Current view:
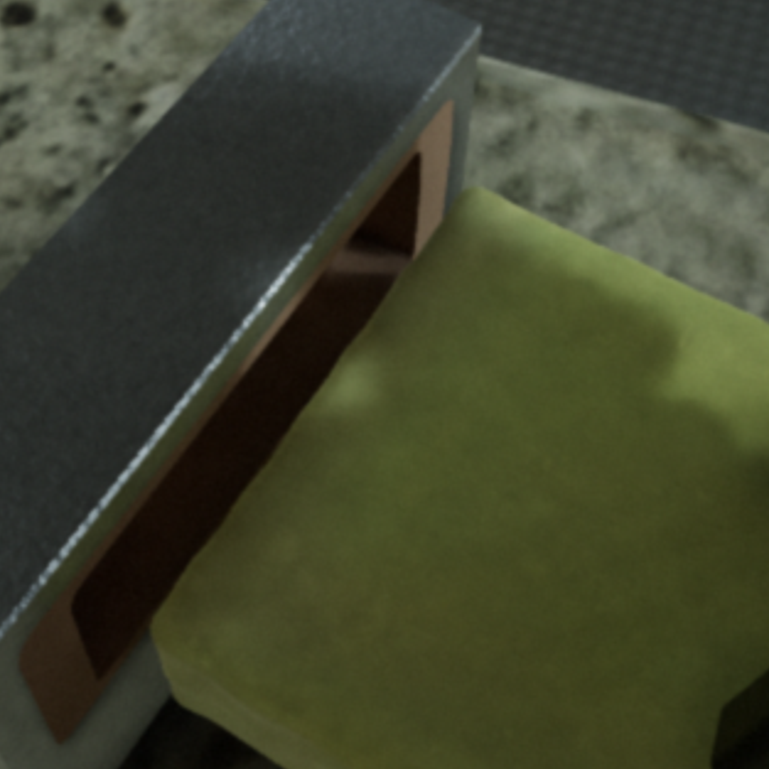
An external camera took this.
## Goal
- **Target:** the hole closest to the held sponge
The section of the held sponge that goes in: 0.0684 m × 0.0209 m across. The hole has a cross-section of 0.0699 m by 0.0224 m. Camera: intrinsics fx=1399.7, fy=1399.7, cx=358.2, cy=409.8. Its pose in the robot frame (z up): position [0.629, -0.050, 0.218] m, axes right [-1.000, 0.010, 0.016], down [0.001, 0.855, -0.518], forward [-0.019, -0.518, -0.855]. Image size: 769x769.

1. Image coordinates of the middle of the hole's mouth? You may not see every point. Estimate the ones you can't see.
(267, 402)
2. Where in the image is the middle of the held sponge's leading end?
(319, 424)
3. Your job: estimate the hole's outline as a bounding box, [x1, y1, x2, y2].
[65, 142, 424, 683]
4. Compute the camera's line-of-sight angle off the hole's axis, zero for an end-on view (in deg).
71.6°
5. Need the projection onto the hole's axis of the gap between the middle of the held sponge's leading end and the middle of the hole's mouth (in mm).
5.5 mm
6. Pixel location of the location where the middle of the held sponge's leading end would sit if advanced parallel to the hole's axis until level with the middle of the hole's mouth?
(279, 402)
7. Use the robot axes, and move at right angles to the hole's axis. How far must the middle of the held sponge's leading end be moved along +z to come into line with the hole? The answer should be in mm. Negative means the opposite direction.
3.2
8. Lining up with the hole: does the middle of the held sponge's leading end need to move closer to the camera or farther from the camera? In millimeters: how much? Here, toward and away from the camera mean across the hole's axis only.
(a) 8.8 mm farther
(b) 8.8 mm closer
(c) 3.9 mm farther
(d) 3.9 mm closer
d
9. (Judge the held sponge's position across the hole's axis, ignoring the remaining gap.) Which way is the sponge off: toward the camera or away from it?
Away from the camera, 3.9 mm.
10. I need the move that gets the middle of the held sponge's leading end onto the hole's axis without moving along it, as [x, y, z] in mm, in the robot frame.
[1.2, 2.0, 3.2]
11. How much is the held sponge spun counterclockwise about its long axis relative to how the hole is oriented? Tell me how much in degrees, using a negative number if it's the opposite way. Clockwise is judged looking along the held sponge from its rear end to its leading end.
2.6
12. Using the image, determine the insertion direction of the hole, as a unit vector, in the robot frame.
[0.85, -0.53, 0.00]
